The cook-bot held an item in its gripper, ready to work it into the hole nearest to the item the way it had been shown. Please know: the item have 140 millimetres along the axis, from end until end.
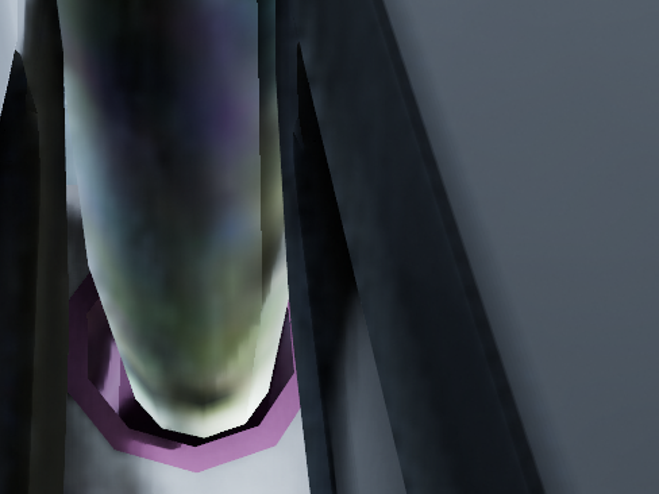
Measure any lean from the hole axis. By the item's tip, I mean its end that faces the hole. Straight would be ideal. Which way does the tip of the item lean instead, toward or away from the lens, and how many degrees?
Toward the lens, 8°
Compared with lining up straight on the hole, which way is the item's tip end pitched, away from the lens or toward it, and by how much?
Toward the lens, 8°
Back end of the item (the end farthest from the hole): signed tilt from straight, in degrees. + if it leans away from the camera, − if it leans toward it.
8°
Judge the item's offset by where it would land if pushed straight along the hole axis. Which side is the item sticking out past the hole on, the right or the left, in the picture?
right
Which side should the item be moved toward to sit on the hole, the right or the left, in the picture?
left
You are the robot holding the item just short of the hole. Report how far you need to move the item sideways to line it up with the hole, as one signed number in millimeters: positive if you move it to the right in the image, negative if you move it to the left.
-0.7 mm
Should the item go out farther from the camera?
Yes
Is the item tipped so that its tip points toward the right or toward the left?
Its tip points toward the right.
